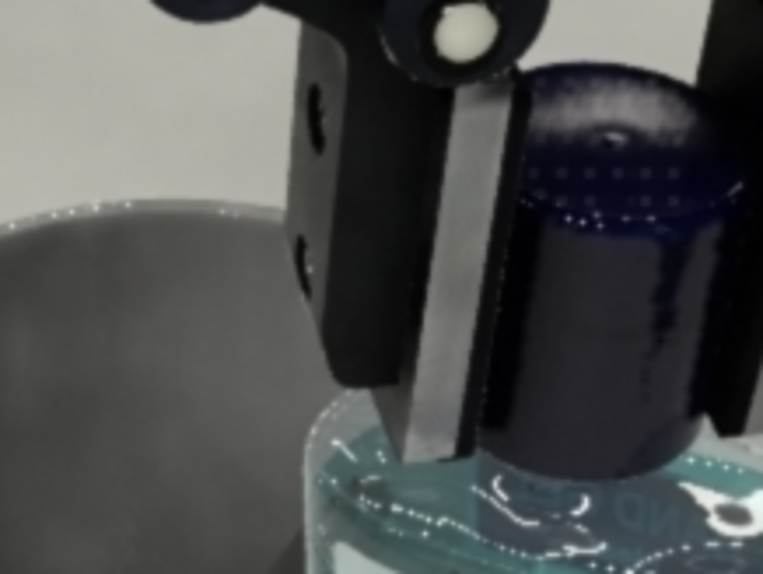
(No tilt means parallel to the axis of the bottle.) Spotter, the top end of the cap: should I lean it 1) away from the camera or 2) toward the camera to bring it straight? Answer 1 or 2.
1
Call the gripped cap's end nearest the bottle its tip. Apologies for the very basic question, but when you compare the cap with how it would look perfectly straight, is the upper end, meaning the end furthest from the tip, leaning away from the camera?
No
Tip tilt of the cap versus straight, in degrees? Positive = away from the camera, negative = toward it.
+3.3°
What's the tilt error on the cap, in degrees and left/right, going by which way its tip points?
5.1° left
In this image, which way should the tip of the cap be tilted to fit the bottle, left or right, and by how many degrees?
Right, 5.1 degrees
